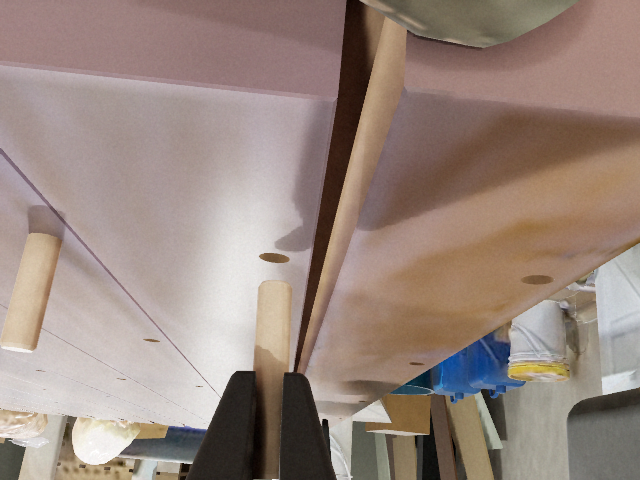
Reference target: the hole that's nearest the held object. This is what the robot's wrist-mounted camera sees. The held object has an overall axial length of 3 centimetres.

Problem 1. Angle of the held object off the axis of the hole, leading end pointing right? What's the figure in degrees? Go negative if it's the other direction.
-4
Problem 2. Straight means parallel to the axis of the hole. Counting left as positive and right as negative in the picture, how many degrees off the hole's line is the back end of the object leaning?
-4°
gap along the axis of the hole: 5.4 mm
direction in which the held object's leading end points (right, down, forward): [0.02, -0.93, 0.36]
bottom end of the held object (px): (275, 284)
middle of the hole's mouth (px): (274, 258)
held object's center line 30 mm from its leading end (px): (265, 479)
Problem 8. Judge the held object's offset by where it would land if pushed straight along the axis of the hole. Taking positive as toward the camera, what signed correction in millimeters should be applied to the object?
-2.9 mm
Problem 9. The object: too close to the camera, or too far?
Too close
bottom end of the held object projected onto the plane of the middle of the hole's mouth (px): (279, 253)
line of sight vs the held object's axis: 73°
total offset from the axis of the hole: 3.0 mm
